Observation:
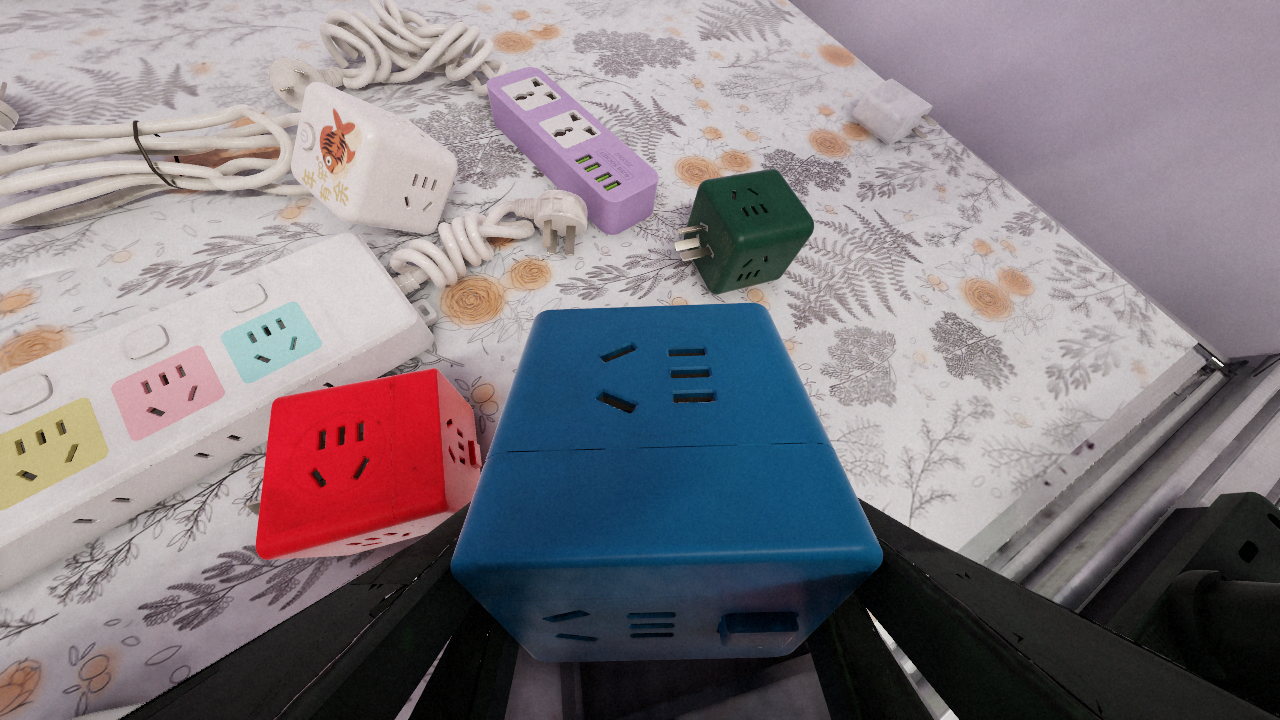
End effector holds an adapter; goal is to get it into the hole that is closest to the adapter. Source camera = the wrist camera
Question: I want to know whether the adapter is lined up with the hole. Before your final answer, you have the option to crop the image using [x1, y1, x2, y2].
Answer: [440, 180, 980, 720]
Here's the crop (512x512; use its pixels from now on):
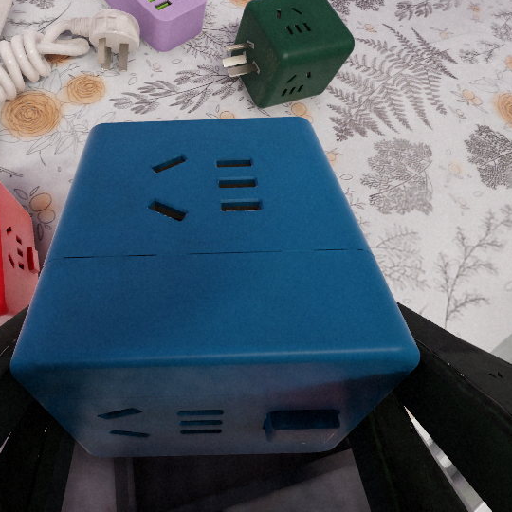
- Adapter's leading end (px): [205, 335]
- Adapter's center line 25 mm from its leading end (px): [205, 292]
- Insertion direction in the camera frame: [0.03, 0.84, 0.54]
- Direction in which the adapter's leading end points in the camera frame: [0.03, 0.75, 0.66]
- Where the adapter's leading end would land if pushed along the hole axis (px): [205, 353]
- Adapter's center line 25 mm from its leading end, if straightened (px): [204, 279]

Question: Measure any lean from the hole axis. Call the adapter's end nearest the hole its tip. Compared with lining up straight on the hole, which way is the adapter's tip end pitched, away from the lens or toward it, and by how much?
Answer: Away from the lens, 9°

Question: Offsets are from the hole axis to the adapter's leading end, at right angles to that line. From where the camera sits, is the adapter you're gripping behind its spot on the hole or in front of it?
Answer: Behind

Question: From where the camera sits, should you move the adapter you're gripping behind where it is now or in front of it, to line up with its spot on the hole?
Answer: In front

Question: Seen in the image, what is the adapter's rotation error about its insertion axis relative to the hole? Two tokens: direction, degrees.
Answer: clockwise 13

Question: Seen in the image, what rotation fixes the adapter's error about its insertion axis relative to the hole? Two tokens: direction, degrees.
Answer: anticlockwise 13

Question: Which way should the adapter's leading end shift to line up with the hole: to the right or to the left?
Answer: Right

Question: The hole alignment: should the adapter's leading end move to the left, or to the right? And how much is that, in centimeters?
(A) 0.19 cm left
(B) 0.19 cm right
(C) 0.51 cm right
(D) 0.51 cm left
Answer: C
